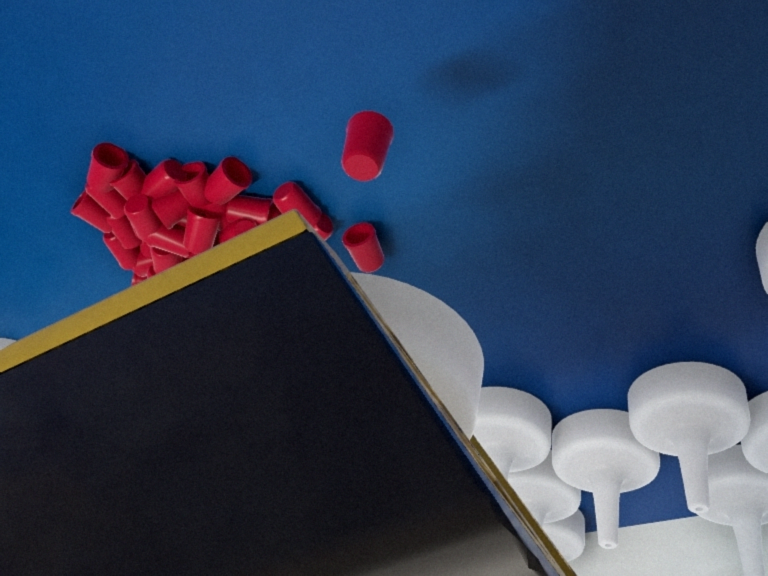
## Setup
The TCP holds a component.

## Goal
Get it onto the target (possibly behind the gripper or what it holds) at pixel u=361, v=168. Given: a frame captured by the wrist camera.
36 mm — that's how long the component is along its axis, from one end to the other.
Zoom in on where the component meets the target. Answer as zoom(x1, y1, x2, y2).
zoom(120, 10, 570, 460)
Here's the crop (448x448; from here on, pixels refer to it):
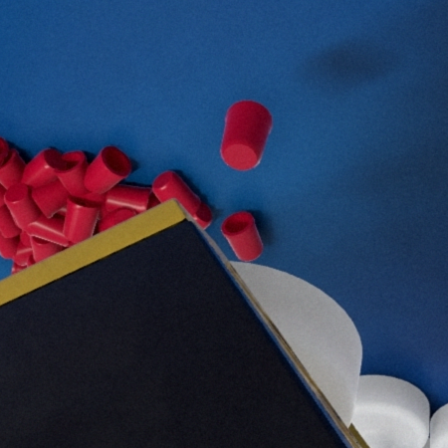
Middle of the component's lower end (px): [248, 338]
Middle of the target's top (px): [240, 157]
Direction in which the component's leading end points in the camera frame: [0.19, -0.74, 0.65]
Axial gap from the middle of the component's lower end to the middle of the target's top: 38.0 mm
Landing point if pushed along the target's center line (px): [281, 163]
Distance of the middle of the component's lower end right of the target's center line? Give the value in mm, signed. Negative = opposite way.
7.2
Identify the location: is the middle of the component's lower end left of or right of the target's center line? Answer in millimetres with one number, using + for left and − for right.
-7.2
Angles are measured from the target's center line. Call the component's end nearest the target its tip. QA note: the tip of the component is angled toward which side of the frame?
Right
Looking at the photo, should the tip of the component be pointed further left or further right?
It should be pointed further left.
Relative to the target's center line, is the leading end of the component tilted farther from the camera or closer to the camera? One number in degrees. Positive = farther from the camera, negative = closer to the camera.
-0.9
